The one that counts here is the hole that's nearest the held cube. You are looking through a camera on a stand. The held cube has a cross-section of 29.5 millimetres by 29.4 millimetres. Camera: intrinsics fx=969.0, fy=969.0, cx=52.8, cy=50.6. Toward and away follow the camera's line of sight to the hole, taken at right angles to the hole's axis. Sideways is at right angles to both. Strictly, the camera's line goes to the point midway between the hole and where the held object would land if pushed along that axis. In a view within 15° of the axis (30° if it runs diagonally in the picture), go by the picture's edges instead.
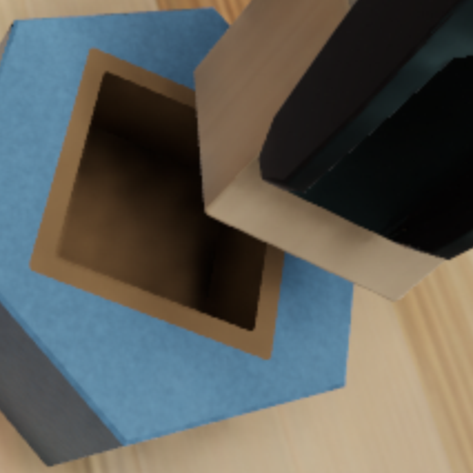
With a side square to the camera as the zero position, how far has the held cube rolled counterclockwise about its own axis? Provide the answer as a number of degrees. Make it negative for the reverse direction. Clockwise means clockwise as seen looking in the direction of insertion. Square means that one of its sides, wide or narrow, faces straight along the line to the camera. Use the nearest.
33
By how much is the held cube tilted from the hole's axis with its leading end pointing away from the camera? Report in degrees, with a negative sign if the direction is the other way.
-22
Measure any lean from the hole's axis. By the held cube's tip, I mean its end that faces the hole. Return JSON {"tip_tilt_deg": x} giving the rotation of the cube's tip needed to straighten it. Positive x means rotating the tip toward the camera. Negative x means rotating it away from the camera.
{"tip_tilt_deg": -22}
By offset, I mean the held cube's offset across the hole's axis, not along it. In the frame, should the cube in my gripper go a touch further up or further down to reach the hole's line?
up
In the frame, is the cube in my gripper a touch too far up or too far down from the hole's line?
down
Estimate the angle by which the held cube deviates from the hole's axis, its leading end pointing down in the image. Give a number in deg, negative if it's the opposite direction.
11
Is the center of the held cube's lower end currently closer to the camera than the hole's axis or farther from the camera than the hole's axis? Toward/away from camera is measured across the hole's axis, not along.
Farther
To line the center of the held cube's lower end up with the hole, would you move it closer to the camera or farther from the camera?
Closer
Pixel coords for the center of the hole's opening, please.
(176, 196)
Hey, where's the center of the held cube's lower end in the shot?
(286, 180)
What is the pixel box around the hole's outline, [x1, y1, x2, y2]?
[54, 70, 280, 332]
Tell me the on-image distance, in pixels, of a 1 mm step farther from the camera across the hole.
5.6
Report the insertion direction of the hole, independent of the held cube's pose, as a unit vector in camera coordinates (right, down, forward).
[-0.33, 0.45, 0.83]
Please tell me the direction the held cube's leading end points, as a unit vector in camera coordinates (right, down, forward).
[-0.48, 0.70, 0.53]
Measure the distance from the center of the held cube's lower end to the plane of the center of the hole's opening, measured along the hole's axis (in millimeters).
16.8 mm
